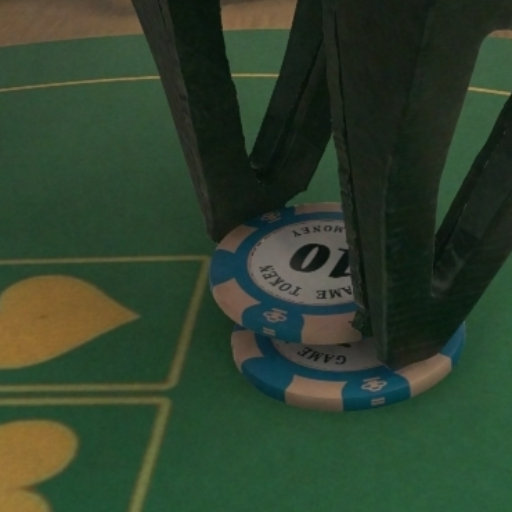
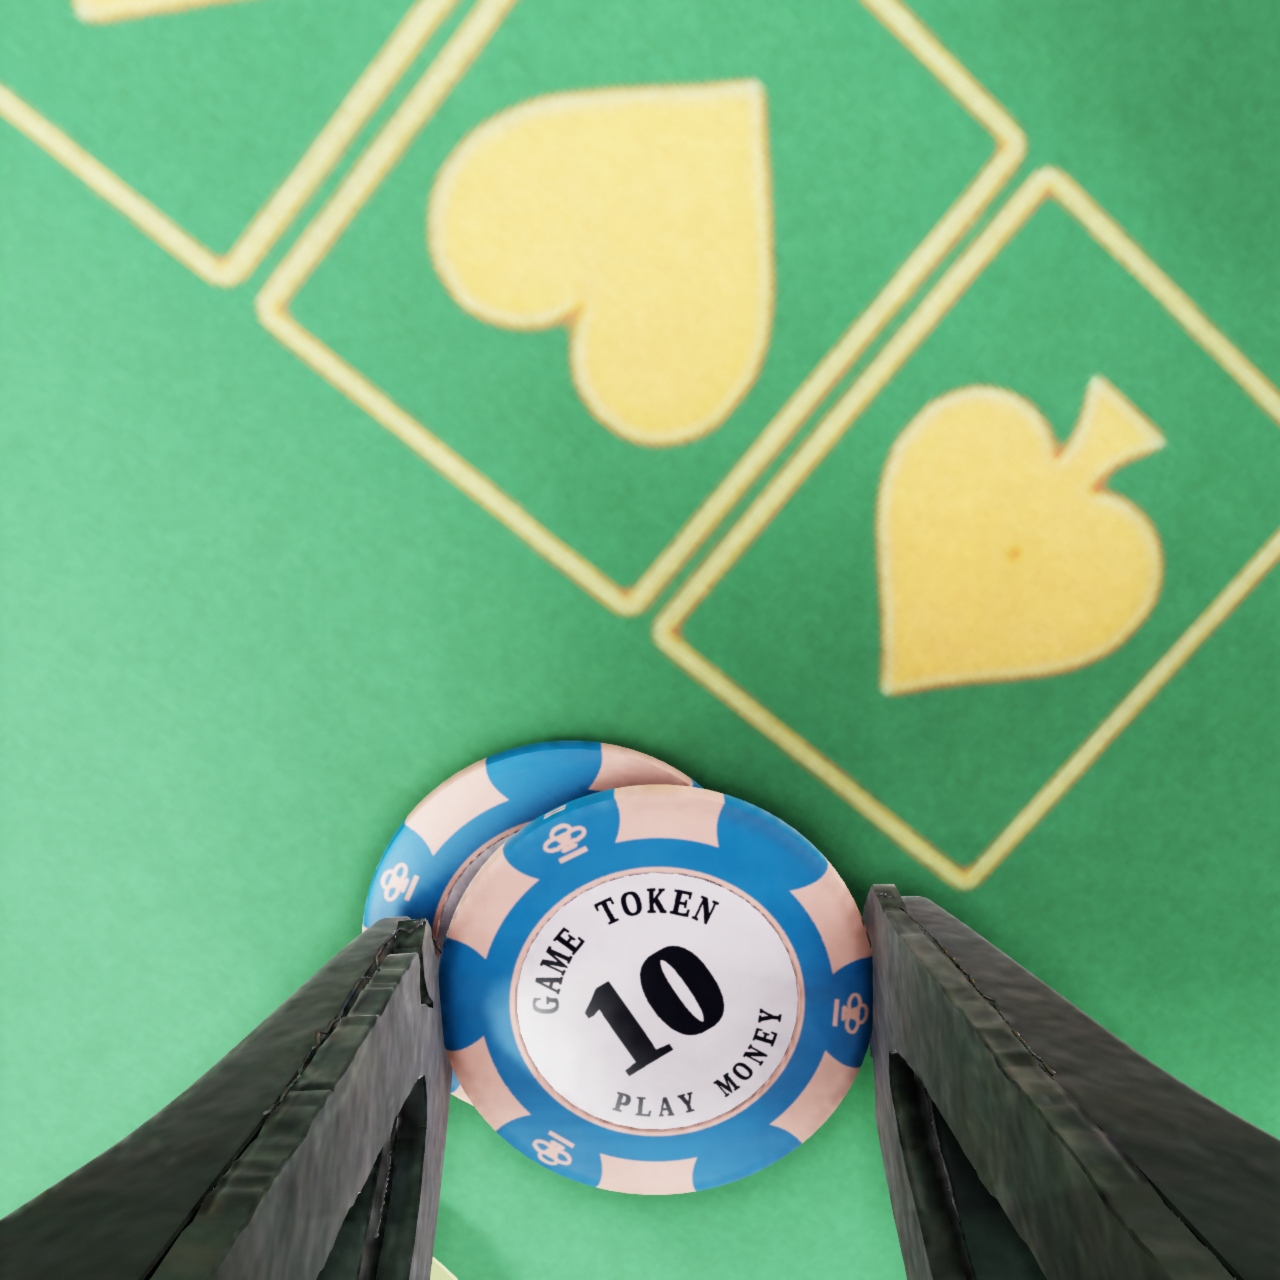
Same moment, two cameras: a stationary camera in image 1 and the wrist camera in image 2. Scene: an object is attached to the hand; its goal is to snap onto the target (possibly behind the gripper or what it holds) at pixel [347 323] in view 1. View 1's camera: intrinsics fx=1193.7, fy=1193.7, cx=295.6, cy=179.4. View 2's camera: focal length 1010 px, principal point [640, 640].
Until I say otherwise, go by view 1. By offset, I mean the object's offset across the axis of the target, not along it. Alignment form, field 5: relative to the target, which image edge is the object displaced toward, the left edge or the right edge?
Left edge
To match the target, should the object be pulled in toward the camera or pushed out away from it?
Pulled in
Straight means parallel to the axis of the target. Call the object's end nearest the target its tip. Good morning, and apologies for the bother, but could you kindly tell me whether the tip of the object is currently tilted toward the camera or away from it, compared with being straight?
Away
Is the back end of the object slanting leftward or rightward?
It slants rightward.
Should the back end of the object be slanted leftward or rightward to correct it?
It should be slanted leftward.
